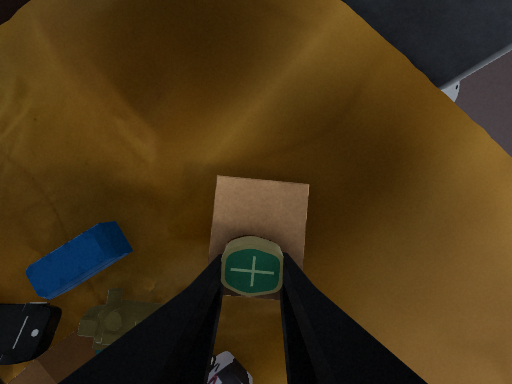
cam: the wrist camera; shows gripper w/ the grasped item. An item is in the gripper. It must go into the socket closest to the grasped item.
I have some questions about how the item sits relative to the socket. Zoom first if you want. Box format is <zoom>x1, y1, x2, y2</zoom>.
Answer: <zoom>190, 200, 290, 300</zoom>
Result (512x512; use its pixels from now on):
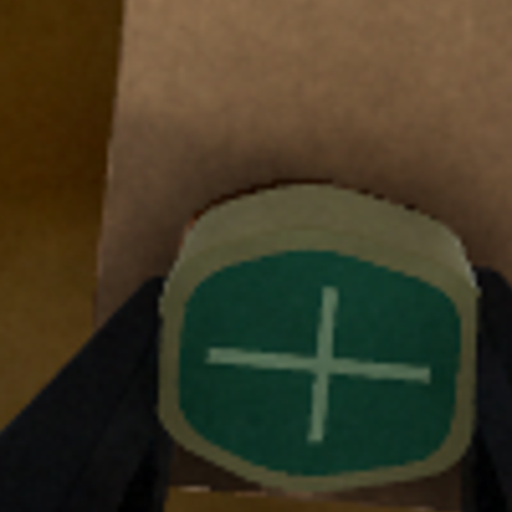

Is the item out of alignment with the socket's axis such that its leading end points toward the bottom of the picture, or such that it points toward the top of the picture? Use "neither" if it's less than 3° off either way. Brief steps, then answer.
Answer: Leading end at [320, 301]
10 mm back along its center line: [319, 338]
If it were straight, that would be at [320, 328]
The difference has a component of 9.3 px toward the bottom of the picture
At about 10.61 px/mm, that's 9.3 / 10.61 = 0.9 mm
Its tail end leans asin(0.9 / 10) = 5° that way, so its leading end points toward the top of the picture
So: Up

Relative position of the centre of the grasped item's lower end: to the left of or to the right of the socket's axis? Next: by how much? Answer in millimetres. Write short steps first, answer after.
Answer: Leading end at [320, 301], socket at [314, 295]
Gap along the axis ≈ 4.8 mm
Pushed straight in, it lands at [320, 289]
Its miss has a component of 5.6 px to the right
Scale that way ≈ 9.12 px/mm
Offset = 5.6 / 9.12 = 0.6 mm
So: 0.6 mm right
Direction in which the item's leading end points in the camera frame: [-0.01, -0.03, 1.00]
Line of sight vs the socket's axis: 14°
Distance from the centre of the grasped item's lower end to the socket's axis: 0.9 mm
